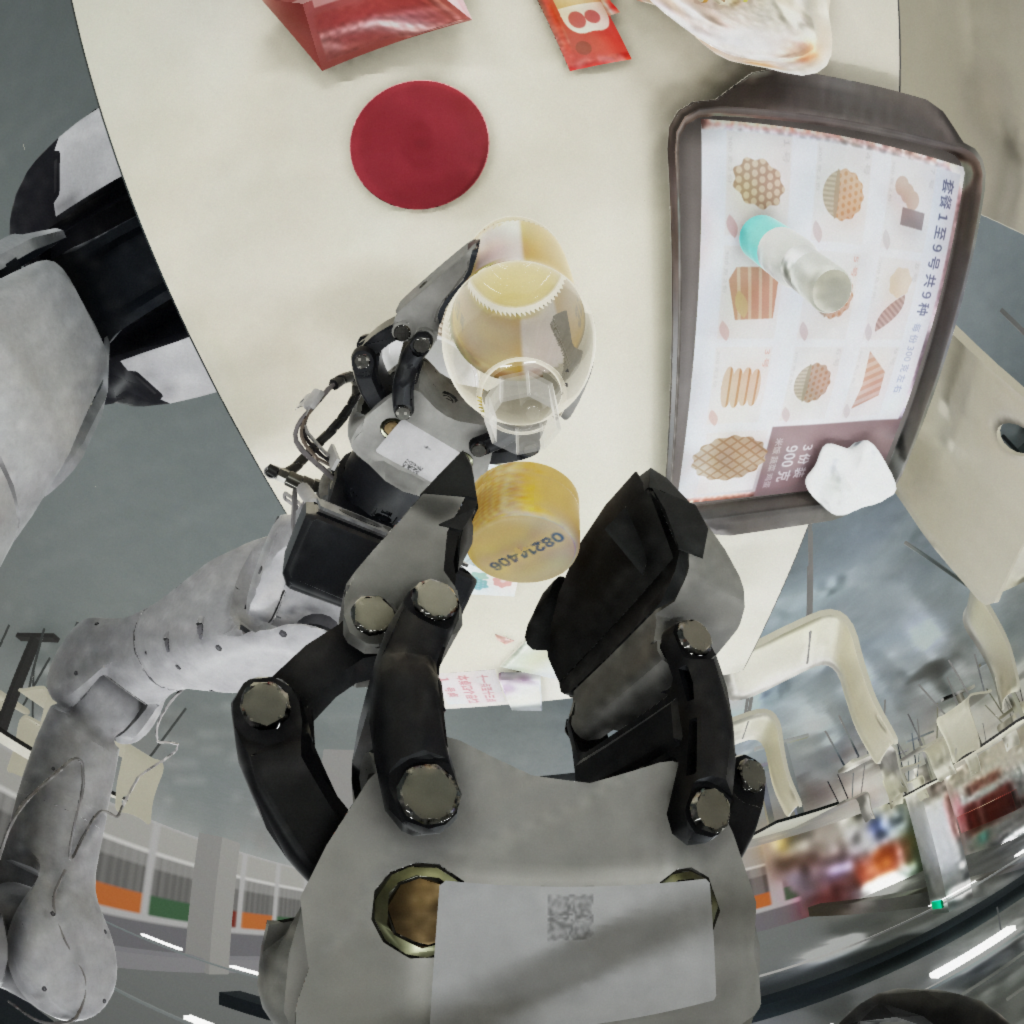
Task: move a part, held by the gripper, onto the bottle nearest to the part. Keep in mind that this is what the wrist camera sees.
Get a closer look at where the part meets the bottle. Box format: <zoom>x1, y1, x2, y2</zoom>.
<zoom>440, 360, 670, 590</zoom>
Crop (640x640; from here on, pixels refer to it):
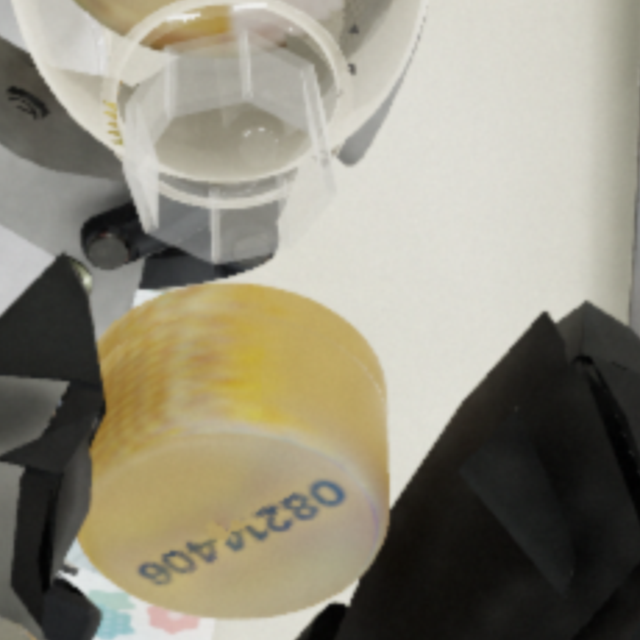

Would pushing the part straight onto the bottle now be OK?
No. Swing the part's rear end 4° to the right, pivoting on its leading end. Move the part 2.7 mm toward the viewer. Then slide it straight on.
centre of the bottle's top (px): (230, 182)
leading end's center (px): (234, 394)
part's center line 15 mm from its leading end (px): (228, 514)
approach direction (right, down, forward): [-0.02, -0.72, 0.70]
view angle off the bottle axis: 36°

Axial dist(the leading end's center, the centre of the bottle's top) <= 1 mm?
no
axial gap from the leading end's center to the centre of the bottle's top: 30.5 mm
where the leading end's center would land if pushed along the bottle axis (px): (224, 202)
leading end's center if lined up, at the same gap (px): (241, 373)
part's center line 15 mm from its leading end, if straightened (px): (240, 513)
